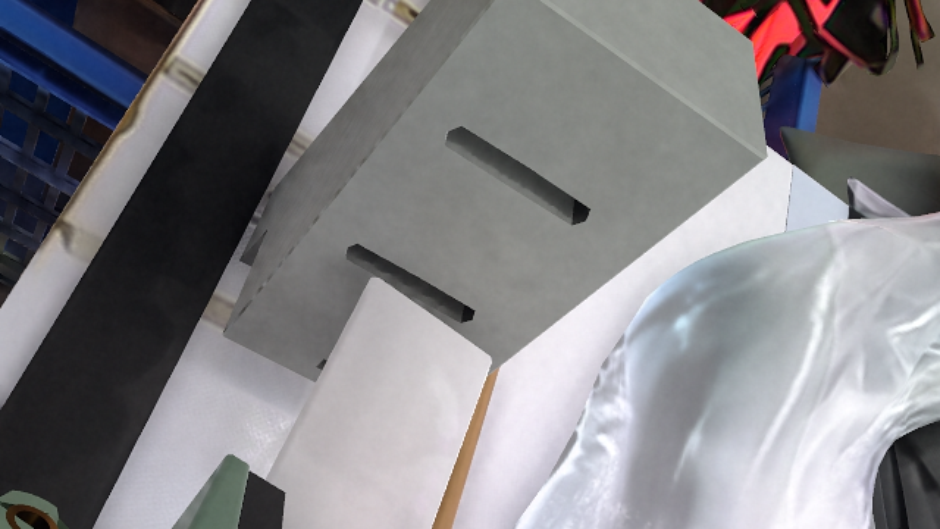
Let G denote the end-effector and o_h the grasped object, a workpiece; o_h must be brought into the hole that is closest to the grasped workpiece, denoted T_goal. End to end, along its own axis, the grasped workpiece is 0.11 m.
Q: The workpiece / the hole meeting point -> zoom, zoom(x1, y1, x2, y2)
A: zoom(280, 89, 720, 529)
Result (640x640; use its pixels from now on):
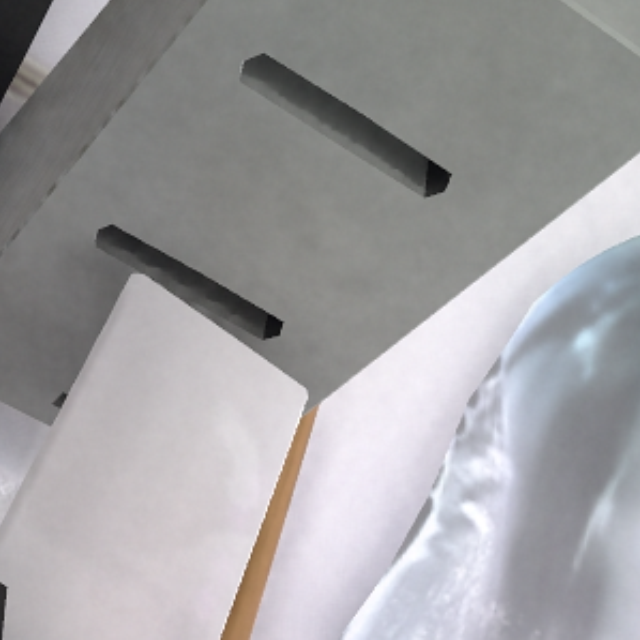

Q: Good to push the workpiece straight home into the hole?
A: No. Swing the workpiece's rear end 9° to the right, pivoting on its leading end. Shift the workpiece 7.2 mm to the left and 5.2 mm further from the camera. Then guide it straight in.
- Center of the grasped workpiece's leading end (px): [221, 336]
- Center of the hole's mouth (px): [190, 283]
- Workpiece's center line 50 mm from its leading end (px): [106, 601]
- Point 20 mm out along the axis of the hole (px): [167, 373]
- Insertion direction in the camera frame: [0.14, -0.71, 0.69]
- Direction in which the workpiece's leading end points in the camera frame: [0.29, -0.68, 0.67]
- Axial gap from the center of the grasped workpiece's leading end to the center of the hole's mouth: 14.1 mm
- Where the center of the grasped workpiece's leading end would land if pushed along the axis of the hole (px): [236, 273]
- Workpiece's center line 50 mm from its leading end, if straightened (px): [159, 612]
